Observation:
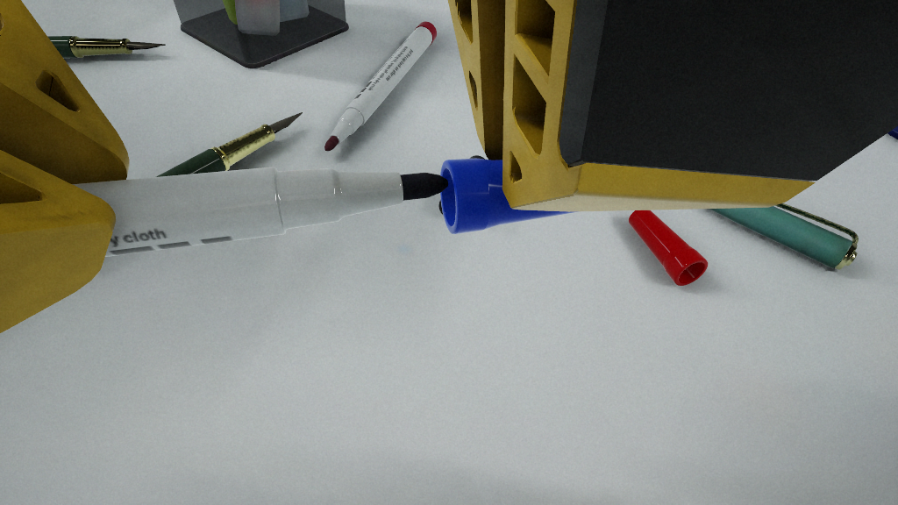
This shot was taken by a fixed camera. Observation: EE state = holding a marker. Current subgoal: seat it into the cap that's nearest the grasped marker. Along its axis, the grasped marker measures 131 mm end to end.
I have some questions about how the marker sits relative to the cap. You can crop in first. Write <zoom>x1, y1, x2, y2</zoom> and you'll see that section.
<zoom>310, 90, 530, 310</zoom>
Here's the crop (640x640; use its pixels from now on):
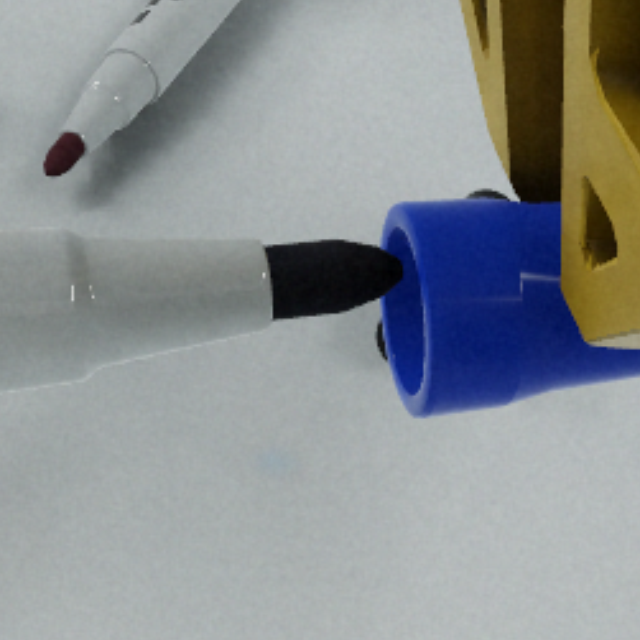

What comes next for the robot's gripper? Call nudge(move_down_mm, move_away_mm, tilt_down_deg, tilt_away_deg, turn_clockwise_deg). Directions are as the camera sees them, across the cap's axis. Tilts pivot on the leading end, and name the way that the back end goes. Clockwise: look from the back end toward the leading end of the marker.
nudge(2.7, 3.2, -1, -1, 0)
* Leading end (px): x=402, y=269
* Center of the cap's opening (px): x=402, y=311
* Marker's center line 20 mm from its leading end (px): x=74, y=304
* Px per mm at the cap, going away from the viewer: 3.5
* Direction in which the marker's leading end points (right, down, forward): [0.97, -0.13, 0.20]

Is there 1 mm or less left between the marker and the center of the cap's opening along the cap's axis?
Yes
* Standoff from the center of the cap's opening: 0 mm
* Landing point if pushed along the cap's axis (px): x=409, y=268
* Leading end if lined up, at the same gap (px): x=394, y=312
